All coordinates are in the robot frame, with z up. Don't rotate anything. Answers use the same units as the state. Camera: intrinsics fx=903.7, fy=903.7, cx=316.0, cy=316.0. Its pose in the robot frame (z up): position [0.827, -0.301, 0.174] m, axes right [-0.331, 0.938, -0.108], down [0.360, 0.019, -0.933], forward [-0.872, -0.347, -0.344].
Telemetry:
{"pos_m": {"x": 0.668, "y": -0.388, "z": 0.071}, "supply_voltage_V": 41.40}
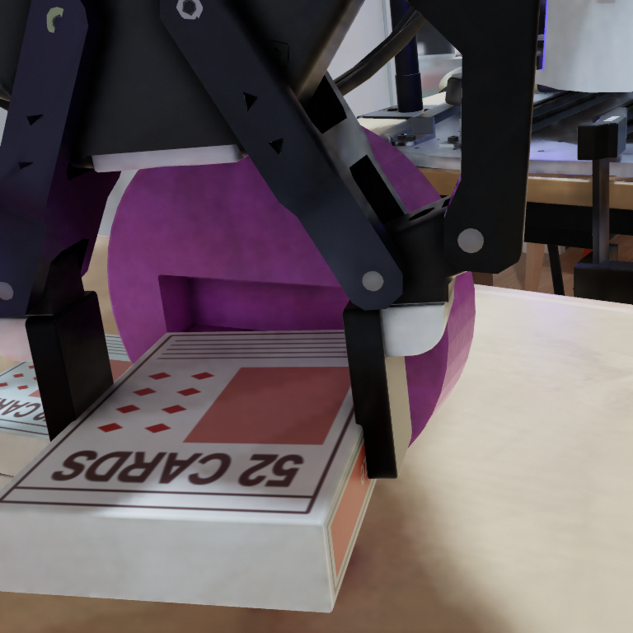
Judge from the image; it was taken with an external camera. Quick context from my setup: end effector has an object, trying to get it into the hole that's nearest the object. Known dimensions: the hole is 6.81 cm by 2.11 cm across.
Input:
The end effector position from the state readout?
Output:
{"x": 0.668, "y": -0.388, "z": 0.071}

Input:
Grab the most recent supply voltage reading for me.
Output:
41.40 V

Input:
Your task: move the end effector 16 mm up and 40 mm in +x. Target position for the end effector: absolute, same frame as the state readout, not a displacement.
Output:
{"x": 0.708, "y": -0.388, "z": 0.087}

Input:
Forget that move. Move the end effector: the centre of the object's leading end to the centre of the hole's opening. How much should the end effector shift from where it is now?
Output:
{"x": -0.012, "y": -0.010, "z": 0.008}
